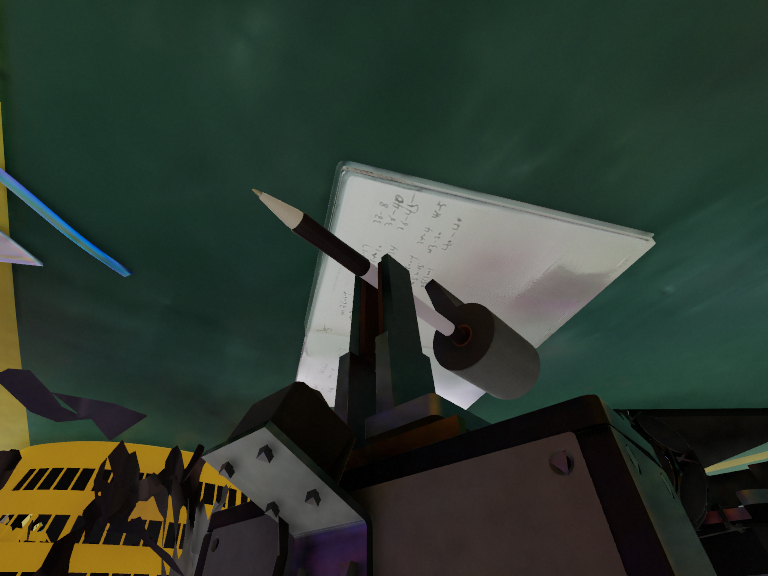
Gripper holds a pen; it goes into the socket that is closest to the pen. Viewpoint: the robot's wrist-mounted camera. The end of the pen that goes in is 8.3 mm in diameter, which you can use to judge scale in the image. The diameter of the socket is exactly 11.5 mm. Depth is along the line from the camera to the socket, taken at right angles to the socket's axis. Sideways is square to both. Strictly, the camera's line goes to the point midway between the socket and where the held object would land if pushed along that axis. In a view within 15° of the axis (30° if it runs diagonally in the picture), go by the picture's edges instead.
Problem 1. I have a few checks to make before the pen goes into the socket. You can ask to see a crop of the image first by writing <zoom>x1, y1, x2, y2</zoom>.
<zoom>410, 290, 510, 390</zoom>
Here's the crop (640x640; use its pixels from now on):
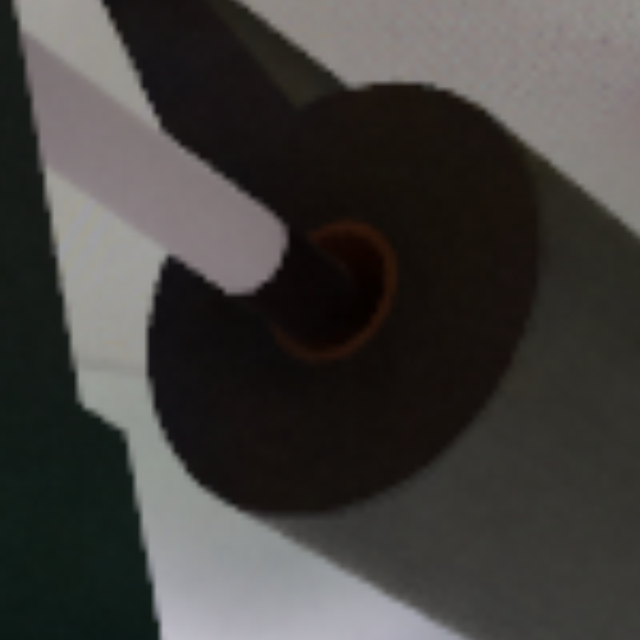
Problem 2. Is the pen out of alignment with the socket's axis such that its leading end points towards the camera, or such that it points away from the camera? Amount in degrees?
Away, 1°
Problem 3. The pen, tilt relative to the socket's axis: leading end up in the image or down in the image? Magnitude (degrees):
Down, 1°
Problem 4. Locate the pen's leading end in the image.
(322, 305)
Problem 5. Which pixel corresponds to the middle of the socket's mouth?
(331, 290)
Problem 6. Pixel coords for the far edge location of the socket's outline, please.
(291, 264)
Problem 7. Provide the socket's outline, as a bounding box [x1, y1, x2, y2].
[278, 232, 385, 350]
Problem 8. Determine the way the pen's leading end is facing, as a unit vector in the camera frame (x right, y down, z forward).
[0.67, 0.47, 0.58]
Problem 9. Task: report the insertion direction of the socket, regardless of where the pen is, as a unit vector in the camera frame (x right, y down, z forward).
[0.69, 0.46, 0.56]
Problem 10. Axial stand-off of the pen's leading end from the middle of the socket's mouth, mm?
0.2 mm
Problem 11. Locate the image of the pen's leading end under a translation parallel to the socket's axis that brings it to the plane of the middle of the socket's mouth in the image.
(323, 305)
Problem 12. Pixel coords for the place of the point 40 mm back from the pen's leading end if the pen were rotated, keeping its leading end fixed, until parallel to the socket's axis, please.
(40, 114)
